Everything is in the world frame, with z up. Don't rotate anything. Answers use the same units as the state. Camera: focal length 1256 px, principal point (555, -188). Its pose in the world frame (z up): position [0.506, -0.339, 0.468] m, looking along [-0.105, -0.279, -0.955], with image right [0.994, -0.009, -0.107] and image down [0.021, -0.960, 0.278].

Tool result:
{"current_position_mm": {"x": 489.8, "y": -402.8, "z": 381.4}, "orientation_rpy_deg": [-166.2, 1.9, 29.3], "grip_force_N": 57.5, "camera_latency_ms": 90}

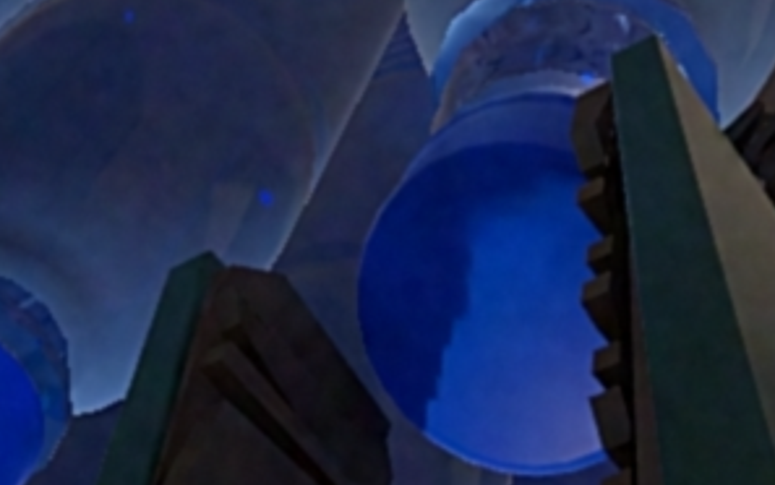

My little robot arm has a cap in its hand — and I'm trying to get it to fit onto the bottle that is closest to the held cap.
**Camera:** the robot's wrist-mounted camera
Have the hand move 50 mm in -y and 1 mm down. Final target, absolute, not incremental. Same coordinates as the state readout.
{"x": 489.8, "y": -452.8, "z": 380.4}
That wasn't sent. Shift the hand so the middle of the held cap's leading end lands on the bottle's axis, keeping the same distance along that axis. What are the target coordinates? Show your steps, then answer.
Now at {"x": 489.8, "y": -402.8, "z": 381.4}
Move by {"x": 0.5, "y": 2.9, "z": 0.0}
x: 489.8 + 0.5 = 490.3
y: -402.8 + 2.9 = -399.9
z: 381.4 + 0.0 = 381.4
=> {"x": 490.3, "y": -399.9, "z": 381.4}
